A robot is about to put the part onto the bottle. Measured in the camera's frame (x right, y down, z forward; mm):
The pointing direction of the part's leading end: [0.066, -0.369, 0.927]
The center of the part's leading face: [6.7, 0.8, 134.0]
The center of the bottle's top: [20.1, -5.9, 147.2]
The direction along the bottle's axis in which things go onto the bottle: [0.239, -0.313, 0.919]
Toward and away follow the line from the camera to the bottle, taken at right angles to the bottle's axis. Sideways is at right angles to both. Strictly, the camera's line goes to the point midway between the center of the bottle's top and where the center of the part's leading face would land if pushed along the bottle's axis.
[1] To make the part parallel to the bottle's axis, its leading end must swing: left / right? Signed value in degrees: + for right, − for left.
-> +10.4
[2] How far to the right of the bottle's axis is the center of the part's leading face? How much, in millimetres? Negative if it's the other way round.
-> -7.9
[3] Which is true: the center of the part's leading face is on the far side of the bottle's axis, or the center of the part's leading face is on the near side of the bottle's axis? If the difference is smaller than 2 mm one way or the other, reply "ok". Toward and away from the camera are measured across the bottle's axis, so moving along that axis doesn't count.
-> far side
